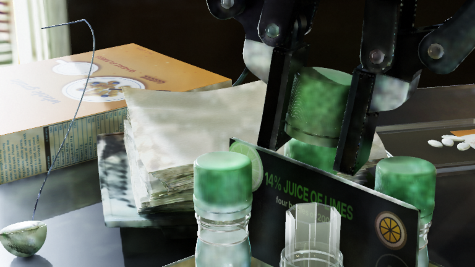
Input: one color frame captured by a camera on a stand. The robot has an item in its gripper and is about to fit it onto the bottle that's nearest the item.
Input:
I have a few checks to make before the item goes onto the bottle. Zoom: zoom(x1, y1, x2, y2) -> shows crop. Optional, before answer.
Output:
zoom(230, 30, 440, 240)
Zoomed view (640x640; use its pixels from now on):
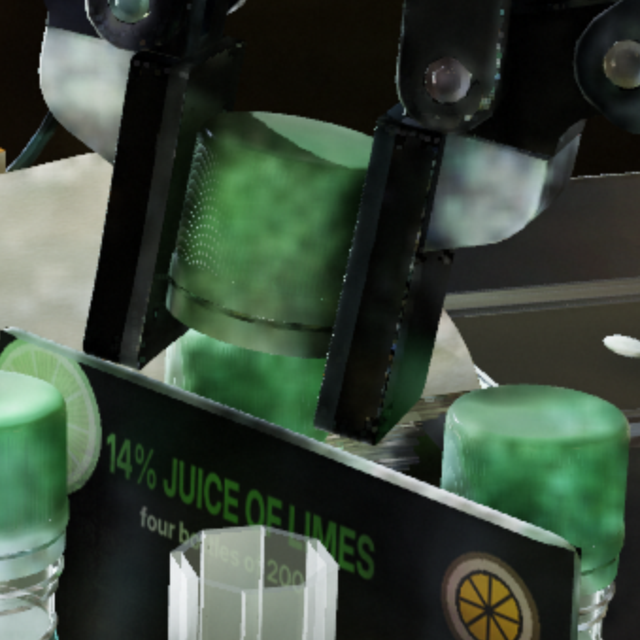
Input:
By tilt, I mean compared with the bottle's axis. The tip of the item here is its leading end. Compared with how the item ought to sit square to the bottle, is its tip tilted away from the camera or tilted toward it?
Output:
Toward it
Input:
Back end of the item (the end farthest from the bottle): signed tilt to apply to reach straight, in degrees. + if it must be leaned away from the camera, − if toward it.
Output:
-2.0°
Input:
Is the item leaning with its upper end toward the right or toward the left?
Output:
Its upper end is leaning toward the right.
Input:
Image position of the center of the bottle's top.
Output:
(253, 558)
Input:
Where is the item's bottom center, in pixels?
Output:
(266, 321)
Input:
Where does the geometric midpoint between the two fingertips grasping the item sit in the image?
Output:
(251, 377)
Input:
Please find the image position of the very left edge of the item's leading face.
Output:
(164, 301)
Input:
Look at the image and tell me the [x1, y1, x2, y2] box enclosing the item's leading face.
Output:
[165, 285, 369, 359]
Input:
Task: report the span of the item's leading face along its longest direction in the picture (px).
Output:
209
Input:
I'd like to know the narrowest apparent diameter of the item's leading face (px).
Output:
62
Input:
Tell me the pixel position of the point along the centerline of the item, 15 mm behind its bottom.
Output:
(291, 202)
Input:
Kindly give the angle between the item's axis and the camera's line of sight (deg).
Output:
72.7
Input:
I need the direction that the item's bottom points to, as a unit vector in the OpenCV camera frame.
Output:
[-0.16, 0.94, 0.31]
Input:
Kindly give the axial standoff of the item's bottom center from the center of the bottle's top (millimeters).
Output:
31.3
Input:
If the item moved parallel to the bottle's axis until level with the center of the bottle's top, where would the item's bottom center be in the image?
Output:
(258, 559)
